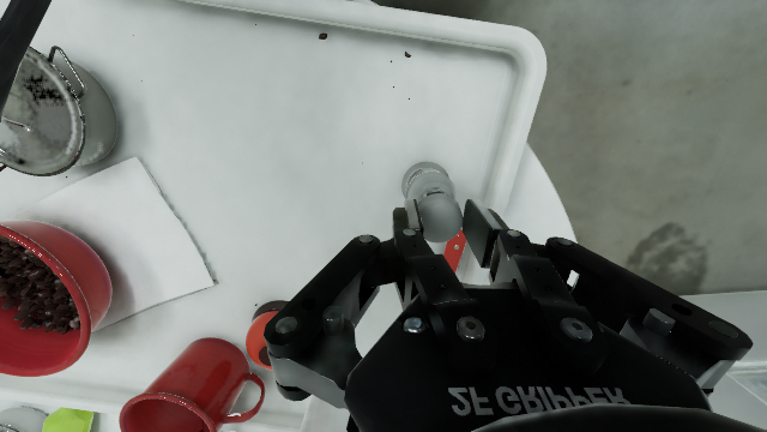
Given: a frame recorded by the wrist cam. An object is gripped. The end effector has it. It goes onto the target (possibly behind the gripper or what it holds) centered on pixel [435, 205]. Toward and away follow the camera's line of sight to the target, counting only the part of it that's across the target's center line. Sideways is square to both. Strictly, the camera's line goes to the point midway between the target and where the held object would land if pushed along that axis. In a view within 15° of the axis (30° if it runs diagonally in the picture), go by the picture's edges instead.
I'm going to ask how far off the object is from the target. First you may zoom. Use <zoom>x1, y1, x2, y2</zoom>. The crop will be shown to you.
<zoom>370, 140, 490, 260</zoom>
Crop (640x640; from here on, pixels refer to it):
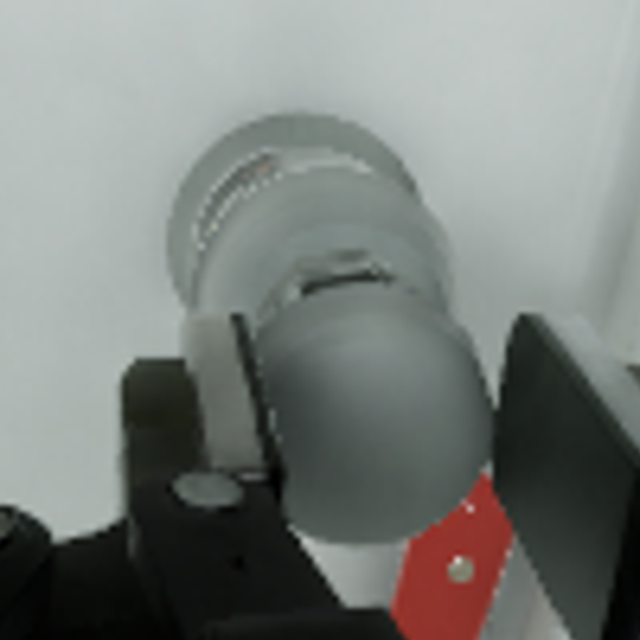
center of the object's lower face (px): x=354, y=408
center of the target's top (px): x=346, y=346
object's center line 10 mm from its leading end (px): x=371, y=444
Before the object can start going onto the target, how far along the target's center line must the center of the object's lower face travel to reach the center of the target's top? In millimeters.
Can't tell exactly at this size: about 22 to 43 mm. A closer look would settle it.
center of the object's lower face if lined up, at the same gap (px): x=382, y=419
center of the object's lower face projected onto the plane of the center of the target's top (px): x=322, y=336
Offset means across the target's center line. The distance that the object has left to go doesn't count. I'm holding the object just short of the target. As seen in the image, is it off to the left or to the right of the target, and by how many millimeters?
To the left, 2.3 mm
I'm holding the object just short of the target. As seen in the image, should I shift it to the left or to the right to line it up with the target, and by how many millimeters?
To the right, 2.3 mm
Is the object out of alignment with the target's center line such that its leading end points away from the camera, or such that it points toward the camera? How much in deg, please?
6 degrees toward
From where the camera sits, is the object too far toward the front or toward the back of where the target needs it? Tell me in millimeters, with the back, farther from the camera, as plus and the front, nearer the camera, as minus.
-2.7 mm
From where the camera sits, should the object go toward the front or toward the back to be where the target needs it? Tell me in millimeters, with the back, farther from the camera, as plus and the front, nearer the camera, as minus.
+2.7 mm
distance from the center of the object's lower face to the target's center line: 3.6 mm
